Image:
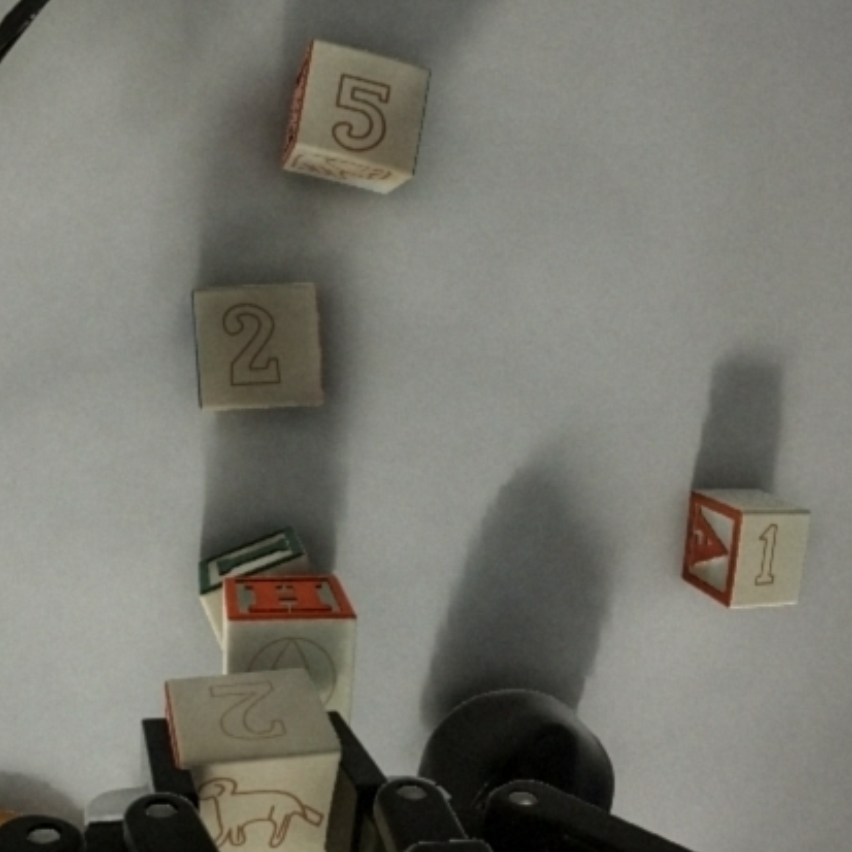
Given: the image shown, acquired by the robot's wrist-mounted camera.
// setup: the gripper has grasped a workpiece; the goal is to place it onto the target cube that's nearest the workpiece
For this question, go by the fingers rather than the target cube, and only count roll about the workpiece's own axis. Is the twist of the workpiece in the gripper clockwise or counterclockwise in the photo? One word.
counterclockwise
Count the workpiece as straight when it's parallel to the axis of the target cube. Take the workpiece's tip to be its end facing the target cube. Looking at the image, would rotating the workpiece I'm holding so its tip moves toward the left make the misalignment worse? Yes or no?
Yes
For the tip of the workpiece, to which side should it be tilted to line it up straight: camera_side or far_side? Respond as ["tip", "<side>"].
["tip", "far_side"]
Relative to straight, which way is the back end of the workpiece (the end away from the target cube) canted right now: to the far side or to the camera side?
Far side
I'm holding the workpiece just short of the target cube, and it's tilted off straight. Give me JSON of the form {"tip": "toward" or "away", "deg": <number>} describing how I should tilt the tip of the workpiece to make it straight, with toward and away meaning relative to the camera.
{"tip": "away", "deg": 7}
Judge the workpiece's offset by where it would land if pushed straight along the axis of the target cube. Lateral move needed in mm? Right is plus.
14.0 mm
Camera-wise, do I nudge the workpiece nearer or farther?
nearer
